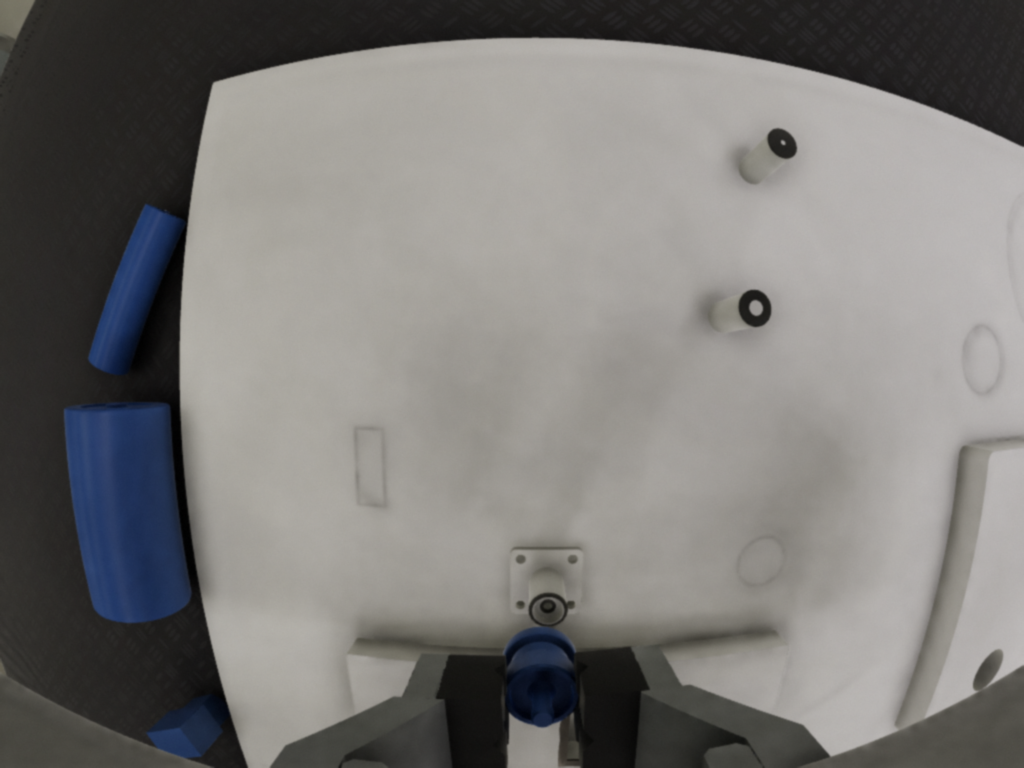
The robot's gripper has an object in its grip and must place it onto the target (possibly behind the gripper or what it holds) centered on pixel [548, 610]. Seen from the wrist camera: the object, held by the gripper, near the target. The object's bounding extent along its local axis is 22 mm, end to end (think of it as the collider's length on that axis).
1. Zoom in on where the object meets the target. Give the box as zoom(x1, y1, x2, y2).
zoom(430, 470, 680, 720)
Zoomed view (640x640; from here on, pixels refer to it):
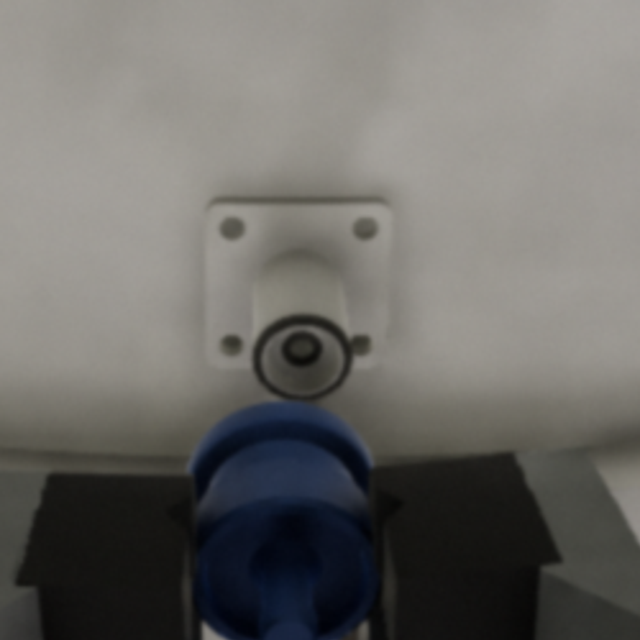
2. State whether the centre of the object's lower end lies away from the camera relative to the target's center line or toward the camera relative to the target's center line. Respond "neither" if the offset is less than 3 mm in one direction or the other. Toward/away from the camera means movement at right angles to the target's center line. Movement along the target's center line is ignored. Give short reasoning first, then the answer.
Leading end at (280, 479), target at (302, 360)
Gap along the axis ≈ 10.3 mm
Pushed straight on, it lands at (278, 416)
Its miss has a component of 53.9 px away from the camera
Scale that way ≈ 10.08 px/mm
Offset = 53.9 / 10.08 = 5.3 mm
Answer: Away
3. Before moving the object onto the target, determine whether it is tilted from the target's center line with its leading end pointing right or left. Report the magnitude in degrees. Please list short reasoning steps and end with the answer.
Leading end at (280, 479)
20 mm back along its center line: (287, 620)
If it were straight, that would be at (284, 638)
The difference has a component of 4.7 px right
At about 15.81 px/mm, that's 4.7 / 15.81 = 0.3 mm
Its rear end leans asin(0.3 / 20) = 1° that way, so its leading end points left
Answer: 1 degree left
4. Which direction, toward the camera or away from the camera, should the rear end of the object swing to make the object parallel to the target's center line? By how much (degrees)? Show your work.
Leading end at (280, 479)
20 mm back along its center line: (287, 620)
If it were straight, that would be at (284, 638)
The difference has a component of 17.1 px toward the camera
At about 11.31 px/mm, that's 17.1 / 11.31 = 1.5 mm
Its rear end leans asin(1.5 / 20) = 4° that way, so its leading end points away from the camera
Answer: 4 degrees away
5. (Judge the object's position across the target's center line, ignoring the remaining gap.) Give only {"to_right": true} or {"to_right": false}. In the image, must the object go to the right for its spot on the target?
{"to_right": true}
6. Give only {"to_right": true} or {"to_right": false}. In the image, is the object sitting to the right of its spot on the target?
{"to_right": false}
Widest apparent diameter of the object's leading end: 188 px
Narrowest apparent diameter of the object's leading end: 157 px
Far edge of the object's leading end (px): (284, 555)
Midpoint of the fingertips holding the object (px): (283, 542)
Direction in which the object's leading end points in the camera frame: [0.03, 0.05, 1.00]
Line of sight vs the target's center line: 28 degrees
